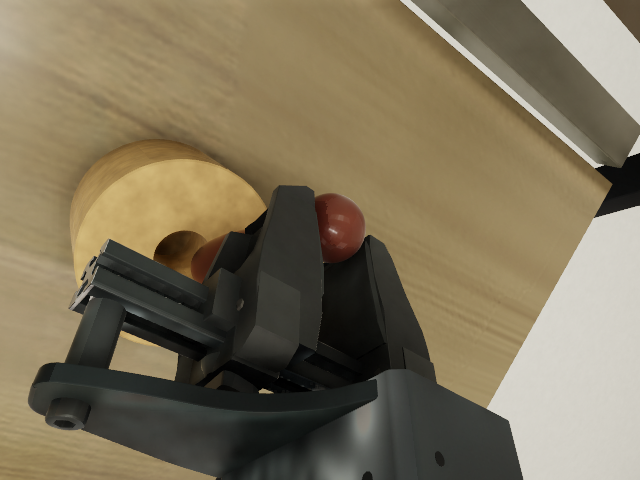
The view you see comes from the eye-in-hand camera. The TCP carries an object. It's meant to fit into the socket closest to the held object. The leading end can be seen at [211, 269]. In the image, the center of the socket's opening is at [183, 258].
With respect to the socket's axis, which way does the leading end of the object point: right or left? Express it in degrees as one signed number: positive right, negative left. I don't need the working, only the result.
-18

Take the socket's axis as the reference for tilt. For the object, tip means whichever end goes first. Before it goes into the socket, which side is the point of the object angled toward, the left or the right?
It's angled toward the left.

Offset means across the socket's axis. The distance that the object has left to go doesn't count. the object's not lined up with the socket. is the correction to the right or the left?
to the left

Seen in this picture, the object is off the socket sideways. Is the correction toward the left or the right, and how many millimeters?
Toward the left, 8.1 mm

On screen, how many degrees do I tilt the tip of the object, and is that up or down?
26°, up

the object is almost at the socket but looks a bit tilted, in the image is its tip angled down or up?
its tip is angled down.

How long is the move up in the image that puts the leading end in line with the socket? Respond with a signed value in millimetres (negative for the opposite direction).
3.1

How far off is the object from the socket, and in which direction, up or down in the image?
3.1 mm down

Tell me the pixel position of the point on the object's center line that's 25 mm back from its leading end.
[250, 255]

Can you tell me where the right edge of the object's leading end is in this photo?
[232, 266]

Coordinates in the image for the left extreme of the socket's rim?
[153, 263]

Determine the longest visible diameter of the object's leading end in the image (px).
48

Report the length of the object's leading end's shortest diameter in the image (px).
42

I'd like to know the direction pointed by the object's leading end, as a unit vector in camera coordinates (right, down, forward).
[-0.64, 0.21, 0.74]

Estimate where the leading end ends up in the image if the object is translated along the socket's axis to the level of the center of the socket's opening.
[206, 262]

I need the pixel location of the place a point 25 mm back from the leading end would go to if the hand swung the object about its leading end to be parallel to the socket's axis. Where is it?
[232, 297]
